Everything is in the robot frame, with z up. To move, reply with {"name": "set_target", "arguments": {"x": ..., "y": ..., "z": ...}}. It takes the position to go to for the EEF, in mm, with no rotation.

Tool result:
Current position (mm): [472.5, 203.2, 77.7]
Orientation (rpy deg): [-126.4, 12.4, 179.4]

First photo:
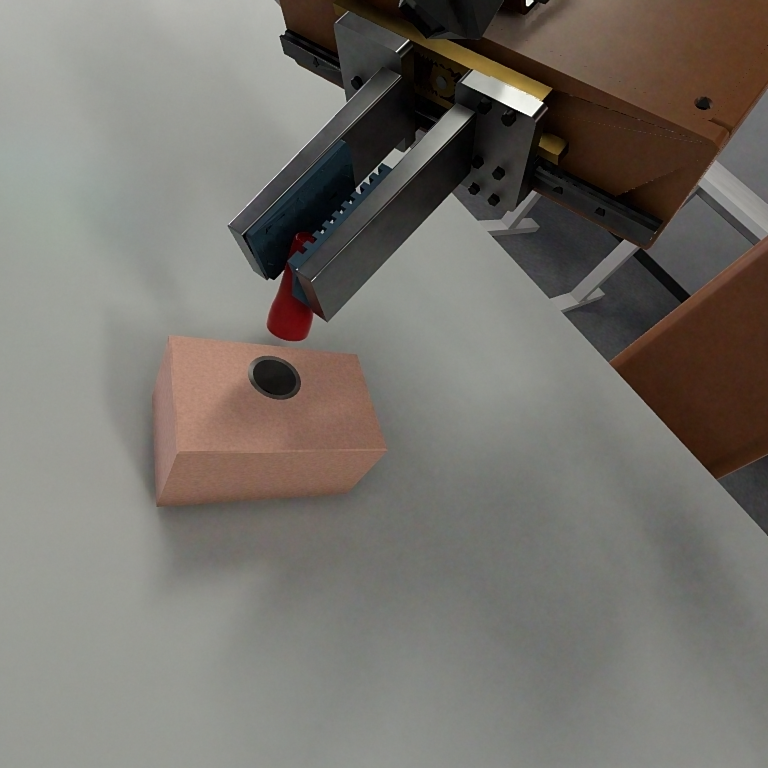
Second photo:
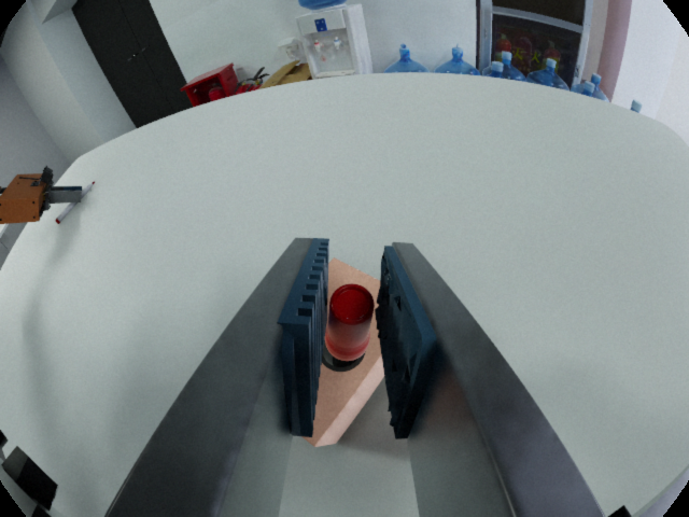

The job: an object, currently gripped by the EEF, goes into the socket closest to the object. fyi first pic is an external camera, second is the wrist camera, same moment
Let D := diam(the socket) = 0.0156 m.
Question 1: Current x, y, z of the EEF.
[472.5, 203.2, 77.7]

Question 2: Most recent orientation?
[-126.4, 12.4, 179.4]

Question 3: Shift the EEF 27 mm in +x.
{"name": "set_target", "arguments": {"x": 499.5, "y": 203.2, "z": 77.7}}
